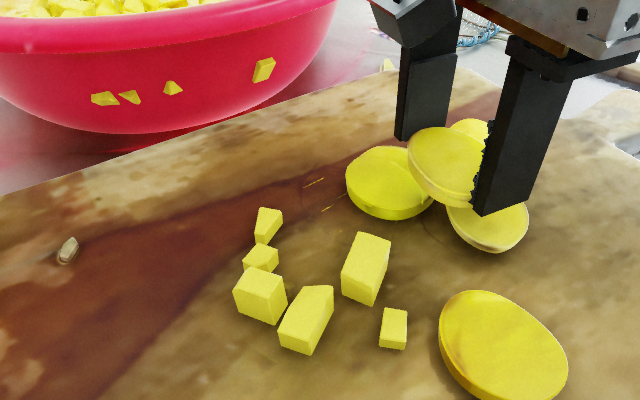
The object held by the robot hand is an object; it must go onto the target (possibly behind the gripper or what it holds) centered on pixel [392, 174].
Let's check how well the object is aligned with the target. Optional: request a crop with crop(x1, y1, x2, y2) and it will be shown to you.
crop(220, 0, 590, 370)
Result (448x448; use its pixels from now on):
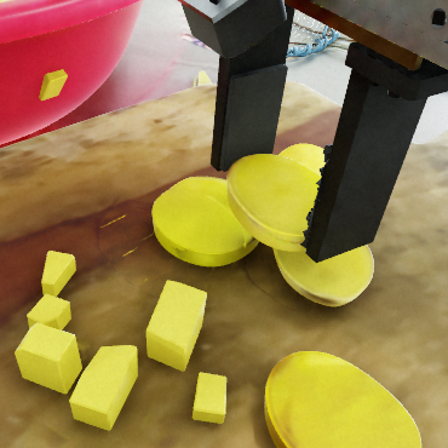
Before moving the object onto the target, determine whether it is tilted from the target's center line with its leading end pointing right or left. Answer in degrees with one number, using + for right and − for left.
0
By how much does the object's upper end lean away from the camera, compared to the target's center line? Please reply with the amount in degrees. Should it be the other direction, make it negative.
1
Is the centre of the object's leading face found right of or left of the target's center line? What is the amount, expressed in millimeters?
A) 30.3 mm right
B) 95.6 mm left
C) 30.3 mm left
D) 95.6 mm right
A
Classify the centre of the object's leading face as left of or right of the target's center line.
right
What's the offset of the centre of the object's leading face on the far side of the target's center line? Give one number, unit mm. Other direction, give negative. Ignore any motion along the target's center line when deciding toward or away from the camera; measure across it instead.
-16.5
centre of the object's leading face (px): [278, 209]
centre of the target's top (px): [208, 211]
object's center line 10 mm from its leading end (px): [281, 190]
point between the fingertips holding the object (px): [285, 198]
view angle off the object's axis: 53°
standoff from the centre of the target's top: 20.0 mm
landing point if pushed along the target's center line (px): [270, 243]
